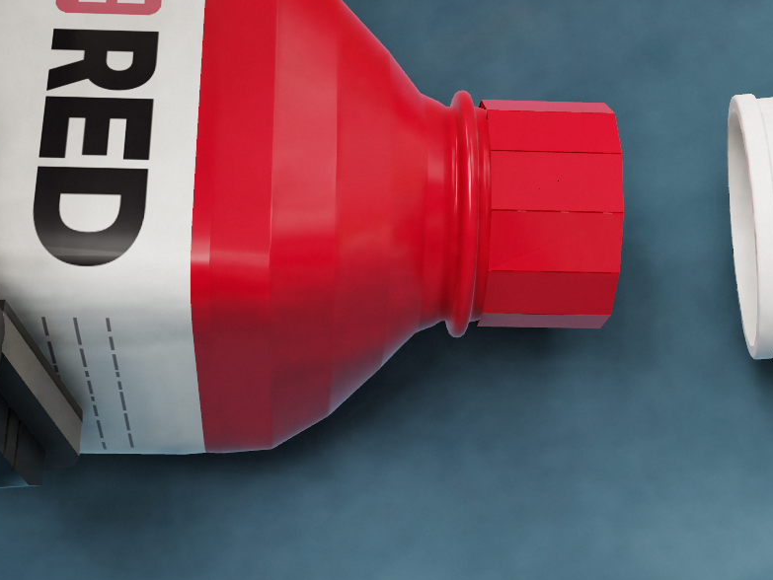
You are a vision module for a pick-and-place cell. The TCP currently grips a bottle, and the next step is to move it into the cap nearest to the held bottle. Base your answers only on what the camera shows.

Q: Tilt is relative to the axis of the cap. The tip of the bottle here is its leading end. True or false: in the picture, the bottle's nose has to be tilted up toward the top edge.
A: True
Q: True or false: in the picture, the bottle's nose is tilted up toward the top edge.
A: False
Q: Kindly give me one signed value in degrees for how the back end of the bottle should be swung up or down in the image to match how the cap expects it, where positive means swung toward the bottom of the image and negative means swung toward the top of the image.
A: +6°
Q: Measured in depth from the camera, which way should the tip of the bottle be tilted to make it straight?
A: Toward the camera
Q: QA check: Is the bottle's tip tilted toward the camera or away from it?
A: The tip is tilted 9° away from the camera.
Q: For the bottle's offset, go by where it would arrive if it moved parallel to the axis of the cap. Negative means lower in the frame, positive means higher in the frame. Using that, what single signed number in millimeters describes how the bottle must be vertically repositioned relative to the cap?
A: -3.4 mm
